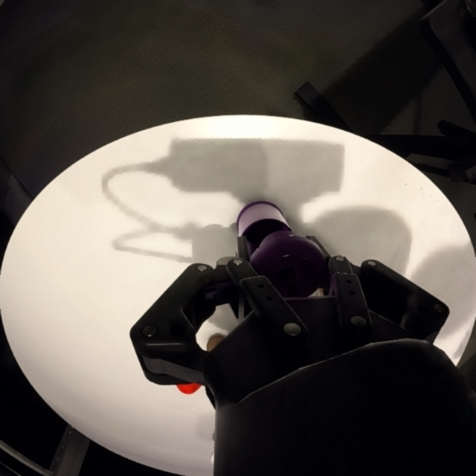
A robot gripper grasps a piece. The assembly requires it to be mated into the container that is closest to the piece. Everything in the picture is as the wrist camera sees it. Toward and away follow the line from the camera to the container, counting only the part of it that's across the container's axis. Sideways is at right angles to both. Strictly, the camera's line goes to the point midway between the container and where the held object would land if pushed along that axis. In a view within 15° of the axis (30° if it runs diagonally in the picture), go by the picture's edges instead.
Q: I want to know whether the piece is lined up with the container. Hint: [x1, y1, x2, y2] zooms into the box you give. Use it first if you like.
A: [200, 160, 340, 300]
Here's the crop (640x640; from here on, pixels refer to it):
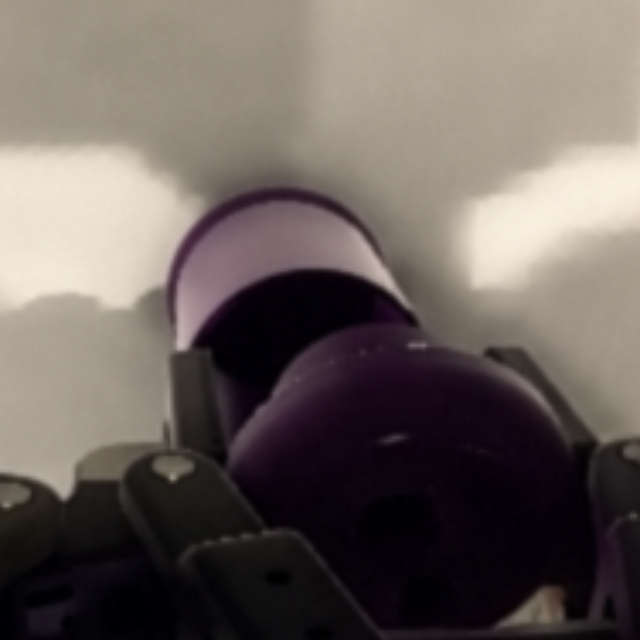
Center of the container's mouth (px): (309, 393)
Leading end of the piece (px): (372, 411)
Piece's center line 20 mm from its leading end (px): (397, 505)
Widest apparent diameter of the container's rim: 241 px
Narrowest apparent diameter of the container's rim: 218 px
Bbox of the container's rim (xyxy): [189, 278, 427, 499]
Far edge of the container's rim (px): (346, 492)
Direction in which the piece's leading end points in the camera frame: [-0.02, -0.55, 0.83]
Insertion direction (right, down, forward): [-0.01, -0.36, 0.93]
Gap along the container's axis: 26.3 mm
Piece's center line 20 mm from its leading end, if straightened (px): (399, 475)
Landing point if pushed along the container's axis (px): (344, 345)
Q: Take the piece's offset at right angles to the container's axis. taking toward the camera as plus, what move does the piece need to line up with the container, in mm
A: -5.8 mm
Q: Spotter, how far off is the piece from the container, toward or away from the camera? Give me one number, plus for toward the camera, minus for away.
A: +5.8 mm
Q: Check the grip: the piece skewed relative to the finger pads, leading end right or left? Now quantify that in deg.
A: 0 deg
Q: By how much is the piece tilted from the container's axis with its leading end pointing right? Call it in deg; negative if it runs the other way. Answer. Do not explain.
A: 4
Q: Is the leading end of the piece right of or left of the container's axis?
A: Right
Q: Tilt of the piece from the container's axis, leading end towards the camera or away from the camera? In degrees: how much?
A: 12 deg towards
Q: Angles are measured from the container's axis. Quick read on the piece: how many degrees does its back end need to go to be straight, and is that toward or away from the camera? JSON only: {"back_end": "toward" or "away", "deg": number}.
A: {"back_end": "toward", "deg": 12}
